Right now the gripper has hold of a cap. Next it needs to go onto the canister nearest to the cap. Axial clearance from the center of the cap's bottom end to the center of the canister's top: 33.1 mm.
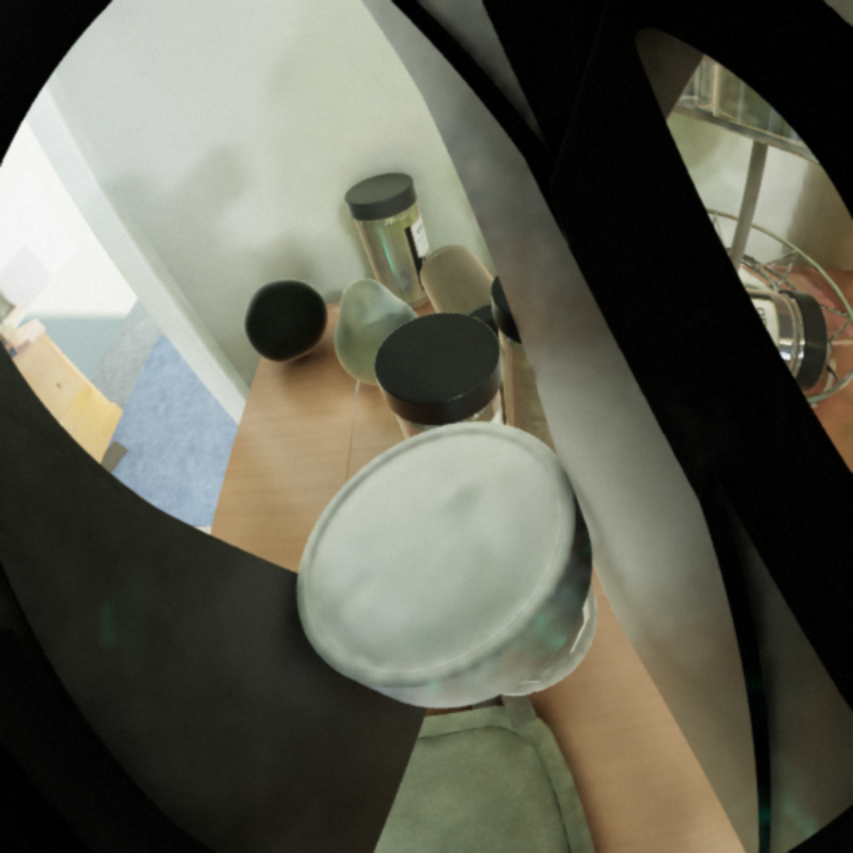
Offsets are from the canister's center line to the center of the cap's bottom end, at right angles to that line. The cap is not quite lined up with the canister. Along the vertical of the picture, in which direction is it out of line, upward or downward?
Downward

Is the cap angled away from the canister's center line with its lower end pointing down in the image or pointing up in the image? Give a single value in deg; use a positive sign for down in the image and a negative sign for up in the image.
+13

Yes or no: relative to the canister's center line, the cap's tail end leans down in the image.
no

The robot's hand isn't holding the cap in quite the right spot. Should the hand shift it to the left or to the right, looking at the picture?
It should shift it to the right.

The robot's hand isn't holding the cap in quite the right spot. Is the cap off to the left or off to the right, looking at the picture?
It's off to the left.
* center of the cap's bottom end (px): [454, 574]
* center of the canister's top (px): [515, 604]
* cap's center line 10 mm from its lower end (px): [424, 540]
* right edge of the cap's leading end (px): [590, 538]
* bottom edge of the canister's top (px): [520, 683]
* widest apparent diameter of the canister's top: 160 px
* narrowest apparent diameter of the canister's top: 150 px
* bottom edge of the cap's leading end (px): [442, 709]
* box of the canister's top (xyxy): [436, 531, 595, 683]
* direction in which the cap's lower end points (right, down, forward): [0.46, 0.69, 0.56]
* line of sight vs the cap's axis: 38°
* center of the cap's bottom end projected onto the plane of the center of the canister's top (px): [474, 614]
